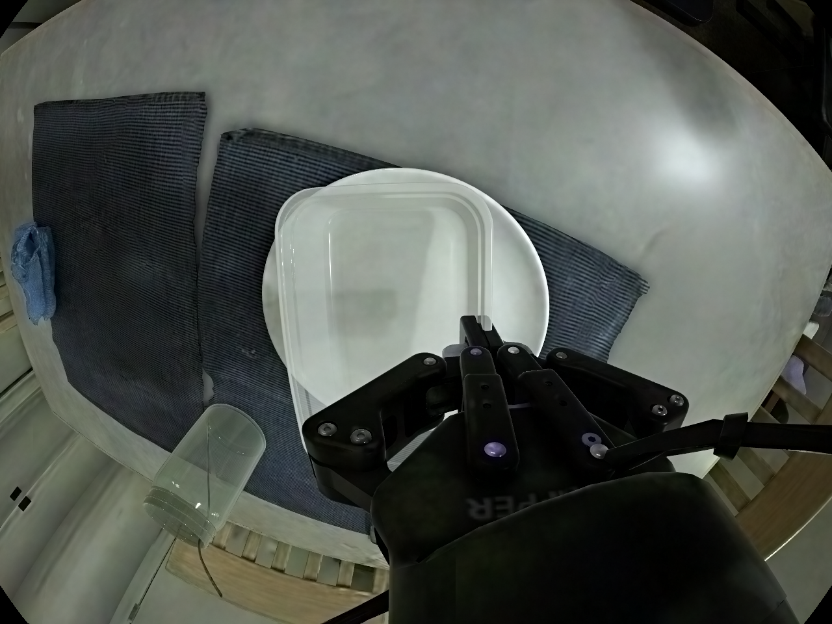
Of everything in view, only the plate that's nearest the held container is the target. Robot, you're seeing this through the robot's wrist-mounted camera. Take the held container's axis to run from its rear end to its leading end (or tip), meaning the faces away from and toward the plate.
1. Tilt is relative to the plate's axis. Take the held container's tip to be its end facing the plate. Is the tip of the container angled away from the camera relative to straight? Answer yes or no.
yes

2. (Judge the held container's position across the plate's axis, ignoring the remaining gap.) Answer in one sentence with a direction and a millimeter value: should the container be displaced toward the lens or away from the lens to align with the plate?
It should be displaced 8.2 mm away from the lens.

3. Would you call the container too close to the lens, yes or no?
Yes
